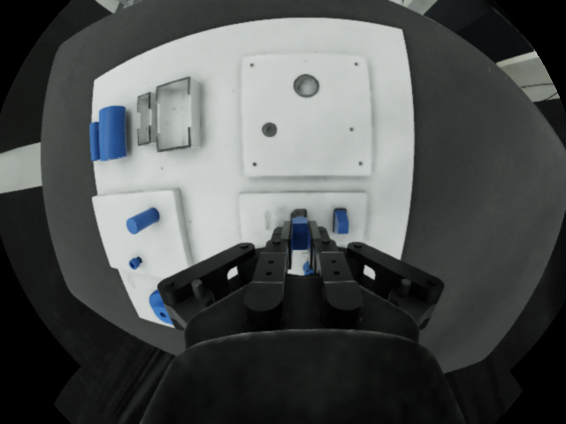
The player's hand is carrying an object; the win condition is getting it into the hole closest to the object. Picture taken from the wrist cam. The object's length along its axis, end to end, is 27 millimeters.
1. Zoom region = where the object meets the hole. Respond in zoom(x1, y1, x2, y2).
zoom(250, 180, 350, 280)
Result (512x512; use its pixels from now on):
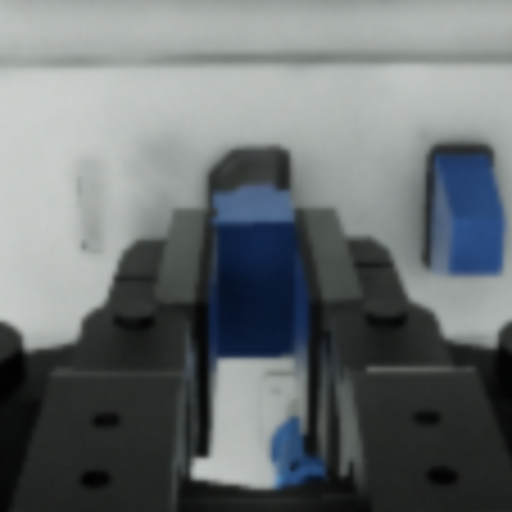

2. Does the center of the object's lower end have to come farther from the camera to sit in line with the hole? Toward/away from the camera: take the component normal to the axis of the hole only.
No

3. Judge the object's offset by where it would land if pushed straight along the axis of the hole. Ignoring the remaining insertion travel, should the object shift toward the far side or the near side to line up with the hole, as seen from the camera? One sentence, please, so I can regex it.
It should shift toward the near side.

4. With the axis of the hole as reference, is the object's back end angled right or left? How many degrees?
1 degree right
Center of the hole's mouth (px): [249, 211]
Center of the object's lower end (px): [251, 235]
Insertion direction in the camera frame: [0.08, -0.29, 0.95]
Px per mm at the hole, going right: 5.8
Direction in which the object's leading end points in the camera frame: [0.06, -0.23, 0.97]
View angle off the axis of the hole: 19 degrees
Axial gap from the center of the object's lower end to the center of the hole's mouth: 5 mm
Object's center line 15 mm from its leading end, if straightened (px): [251, 268]
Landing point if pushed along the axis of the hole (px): [251, 224]
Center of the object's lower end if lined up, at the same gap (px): [249, 221]
